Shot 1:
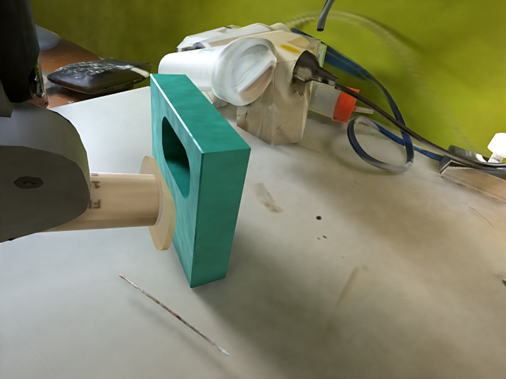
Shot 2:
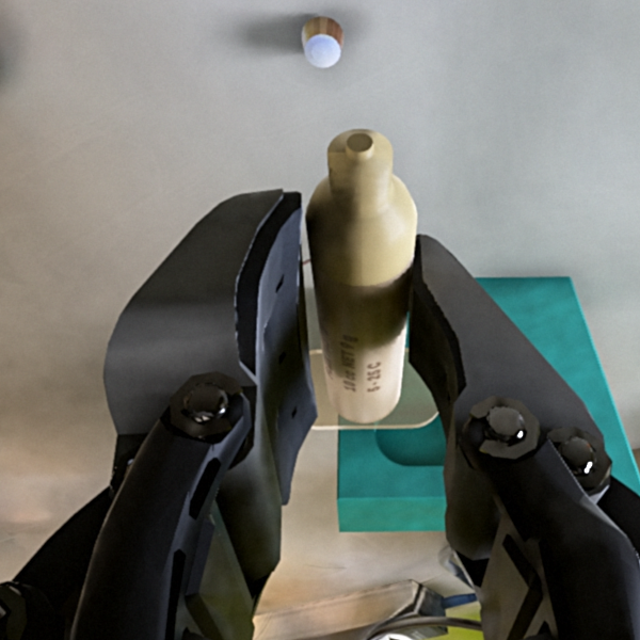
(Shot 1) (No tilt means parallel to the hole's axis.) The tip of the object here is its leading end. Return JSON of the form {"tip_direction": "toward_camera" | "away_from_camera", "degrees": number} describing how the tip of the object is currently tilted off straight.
{"tip_direction": "away_from_camera", "degrees": 7}

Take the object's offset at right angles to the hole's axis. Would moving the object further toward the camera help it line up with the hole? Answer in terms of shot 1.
No

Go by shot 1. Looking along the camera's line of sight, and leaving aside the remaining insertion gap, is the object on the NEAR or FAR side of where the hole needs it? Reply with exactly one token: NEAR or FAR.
NEAR

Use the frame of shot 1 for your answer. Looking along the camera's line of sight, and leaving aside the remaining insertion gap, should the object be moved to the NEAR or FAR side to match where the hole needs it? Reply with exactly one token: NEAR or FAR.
FAR

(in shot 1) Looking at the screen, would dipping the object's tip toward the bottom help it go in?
No

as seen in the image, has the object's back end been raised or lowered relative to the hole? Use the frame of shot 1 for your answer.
it's been raised.

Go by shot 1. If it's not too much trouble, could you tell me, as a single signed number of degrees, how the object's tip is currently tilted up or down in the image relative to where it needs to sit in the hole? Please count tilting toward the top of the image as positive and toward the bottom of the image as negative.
-10°

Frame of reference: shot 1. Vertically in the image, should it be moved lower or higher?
Higher

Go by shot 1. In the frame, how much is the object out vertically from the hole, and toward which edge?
16 mm, toward the bottom edge

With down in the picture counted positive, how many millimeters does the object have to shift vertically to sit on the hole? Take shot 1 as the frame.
-16 mm
